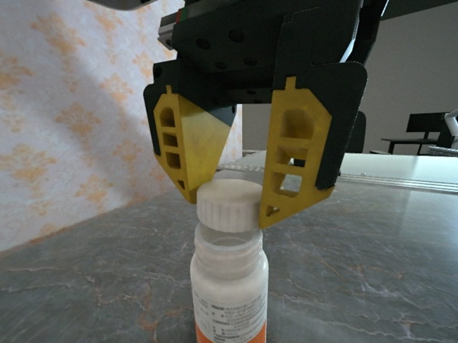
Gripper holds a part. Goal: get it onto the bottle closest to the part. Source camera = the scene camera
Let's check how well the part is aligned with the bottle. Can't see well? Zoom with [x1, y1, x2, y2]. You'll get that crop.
[150, 140, 290, 280]
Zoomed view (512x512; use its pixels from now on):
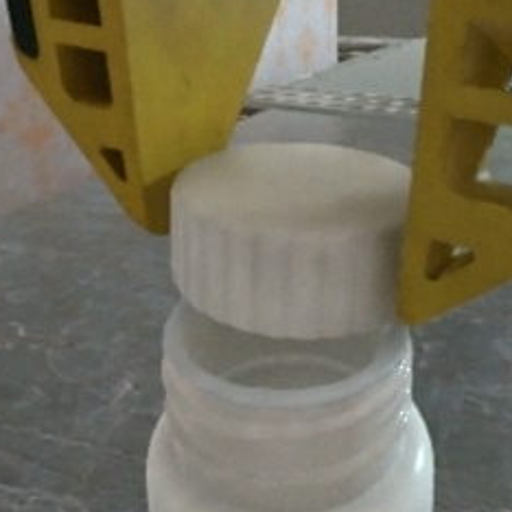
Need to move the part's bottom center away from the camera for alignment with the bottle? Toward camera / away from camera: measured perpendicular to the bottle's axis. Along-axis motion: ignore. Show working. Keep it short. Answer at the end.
Bottom at [299, 262], bottle at [285, 318]
Gap along the axis ≈ 2.7 mm
Pushed straight on, it lands at [299, 277]
Its miss has a component of 40.9 px away from the camera
Scale that way ≈ 3.36 px/mm
Offset = 40.9 / 3.36 = 12.2 mm
Answer: no
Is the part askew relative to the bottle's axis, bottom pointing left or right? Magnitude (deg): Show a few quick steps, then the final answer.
Bottom at [299, 262]
10 mm back along its center line: [301, 207]
If it were straight, that would be at [298, 206]
The difference has a component of 3.1 px right
At about 6.14 px/mm, that's 3.1 / 6.14 = 0.5 mm
Its tail end leans asin(0.5 / 10) = 3° that way, so its bottom points left
Answer: left, 3°
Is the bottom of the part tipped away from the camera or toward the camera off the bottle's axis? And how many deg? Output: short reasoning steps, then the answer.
Bottom at [299, 262]
10 mm back along its center line: [301, 207]
If it were straight, that would be at [298, 206]
The difference has a component of 0.4 px toward the camera
At about 2.37 px/mm, that's 0.4 / 2.37 = 0.2 mm
Its tail end leans asin(0.2 / 10) = 1° that way, so its bottom points away from the camera
Answer: away, 1°
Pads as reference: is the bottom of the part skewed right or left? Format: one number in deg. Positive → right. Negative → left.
2
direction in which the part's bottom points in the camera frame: [-0.03, 0.97, 0.26]
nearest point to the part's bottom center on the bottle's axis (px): [285, 302]
